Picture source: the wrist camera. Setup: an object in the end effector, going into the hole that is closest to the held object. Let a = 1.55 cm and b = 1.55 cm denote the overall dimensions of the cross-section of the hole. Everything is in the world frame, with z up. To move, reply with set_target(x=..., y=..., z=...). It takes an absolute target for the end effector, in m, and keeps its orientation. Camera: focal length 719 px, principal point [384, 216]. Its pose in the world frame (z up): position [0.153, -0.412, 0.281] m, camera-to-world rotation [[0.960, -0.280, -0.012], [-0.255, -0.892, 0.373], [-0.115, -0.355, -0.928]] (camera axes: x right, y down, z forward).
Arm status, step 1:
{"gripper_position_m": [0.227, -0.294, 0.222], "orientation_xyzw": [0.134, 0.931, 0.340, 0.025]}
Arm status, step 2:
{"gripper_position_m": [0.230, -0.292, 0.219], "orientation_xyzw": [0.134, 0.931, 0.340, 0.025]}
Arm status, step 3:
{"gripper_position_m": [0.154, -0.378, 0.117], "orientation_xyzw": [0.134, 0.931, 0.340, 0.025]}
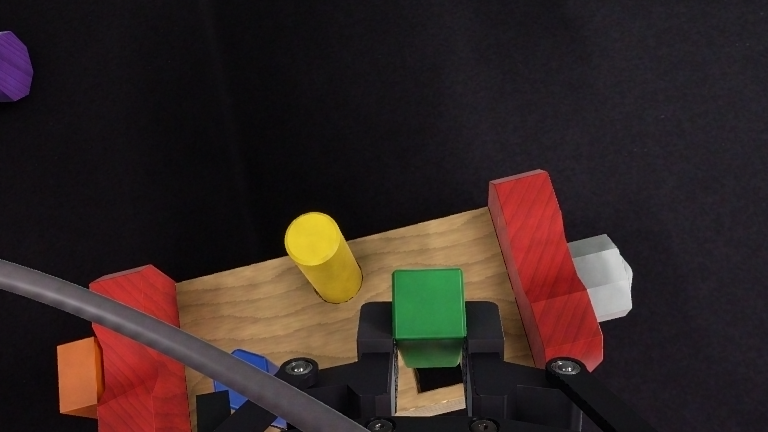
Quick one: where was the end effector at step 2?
[0.230, -0.292, 0.219]
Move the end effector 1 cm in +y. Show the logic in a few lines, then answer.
Now at [0.154, -0.378, 0.117]
Move by [0.000, 0.010, 0.000]
x: 0.154 + 0.000 = 0.154
y: -0.378 + 0.010 = -0.368
z: 0.117 + 0.000 = 0.117
Answer: set_target(x=0.154, y=-0.368, z=0.117)
